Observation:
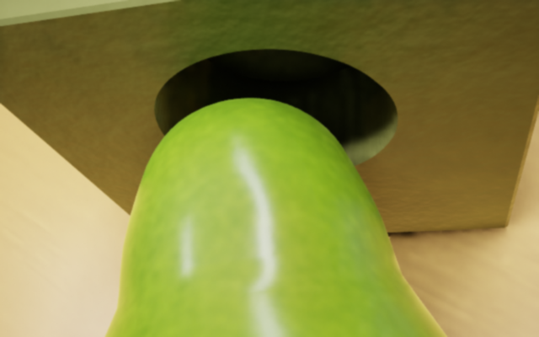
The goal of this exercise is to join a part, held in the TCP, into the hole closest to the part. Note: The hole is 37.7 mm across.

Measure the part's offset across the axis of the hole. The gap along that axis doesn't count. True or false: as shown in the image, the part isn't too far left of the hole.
False
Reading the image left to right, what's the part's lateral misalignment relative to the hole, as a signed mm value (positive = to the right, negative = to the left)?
-6.0 mm
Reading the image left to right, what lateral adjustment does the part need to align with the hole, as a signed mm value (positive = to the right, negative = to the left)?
+6.0 mm
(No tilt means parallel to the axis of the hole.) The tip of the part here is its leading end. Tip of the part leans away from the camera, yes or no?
No
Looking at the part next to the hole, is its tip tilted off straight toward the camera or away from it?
Its tip is tilted off toward the camera.
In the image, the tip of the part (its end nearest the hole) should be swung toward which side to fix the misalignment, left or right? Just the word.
right
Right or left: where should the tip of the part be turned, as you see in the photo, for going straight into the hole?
right
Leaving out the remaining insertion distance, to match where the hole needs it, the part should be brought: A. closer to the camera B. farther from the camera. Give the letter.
B
